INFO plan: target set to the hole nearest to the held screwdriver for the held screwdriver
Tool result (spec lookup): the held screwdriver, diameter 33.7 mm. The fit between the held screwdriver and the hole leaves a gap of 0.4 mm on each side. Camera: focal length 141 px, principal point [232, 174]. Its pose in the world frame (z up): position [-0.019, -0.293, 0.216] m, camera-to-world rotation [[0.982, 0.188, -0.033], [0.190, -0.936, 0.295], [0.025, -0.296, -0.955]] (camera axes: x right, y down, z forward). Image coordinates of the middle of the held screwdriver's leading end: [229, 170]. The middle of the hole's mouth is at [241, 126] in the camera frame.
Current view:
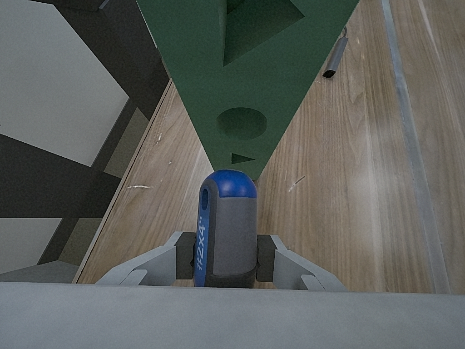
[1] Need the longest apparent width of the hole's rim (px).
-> 53 px
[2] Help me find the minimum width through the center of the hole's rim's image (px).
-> 33 px
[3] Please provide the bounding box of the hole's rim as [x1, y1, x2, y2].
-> [214, 107, 267, 140]
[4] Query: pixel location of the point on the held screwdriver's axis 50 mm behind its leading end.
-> [225, 259]
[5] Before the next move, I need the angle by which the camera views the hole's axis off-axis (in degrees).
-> 54°
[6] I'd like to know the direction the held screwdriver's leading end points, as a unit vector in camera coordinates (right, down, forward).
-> [0.04, -0.98, 0.18]
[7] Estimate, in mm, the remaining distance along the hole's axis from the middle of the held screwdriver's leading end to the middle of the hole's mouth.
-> 30.5 mm
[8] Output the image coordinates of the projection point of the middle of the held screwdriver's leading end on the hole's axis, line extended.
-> [240, 170]
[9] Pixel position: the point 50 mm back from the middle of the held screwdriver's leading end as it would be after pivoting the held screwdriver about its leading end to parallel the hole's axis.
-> [225, 263]
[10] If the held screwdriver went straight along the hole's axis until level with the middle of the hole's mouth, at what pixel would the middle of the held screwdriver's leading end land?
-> [231, 127]
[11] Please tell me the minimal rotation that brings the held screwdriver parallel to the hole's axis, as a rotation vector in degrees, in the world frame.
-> [-7, -1, 0]
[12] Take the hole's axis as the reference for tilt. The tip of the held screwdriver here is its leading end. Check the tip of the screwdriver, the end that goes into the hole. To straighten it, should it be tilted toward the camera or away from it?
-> Away from it
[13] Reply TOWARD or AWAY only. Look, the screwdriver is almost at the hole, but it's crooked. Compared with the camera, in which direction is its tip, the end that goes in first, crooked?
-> TOWARD
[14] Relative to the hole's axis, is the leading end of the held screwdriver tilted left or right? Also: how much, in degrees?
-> 0°
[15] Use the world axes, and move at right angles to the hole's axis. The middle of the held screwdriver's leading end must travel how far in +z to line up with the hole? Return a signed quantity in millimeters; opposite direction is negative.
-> 1.5
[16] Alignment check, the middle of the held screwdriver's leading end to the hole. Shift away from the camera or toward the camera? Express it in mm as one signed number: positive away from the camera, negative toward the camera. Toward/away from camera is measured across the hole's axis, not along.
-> -1.3
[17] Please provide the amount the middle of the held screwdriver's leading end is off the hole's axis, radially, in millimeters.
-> 6.4 mm
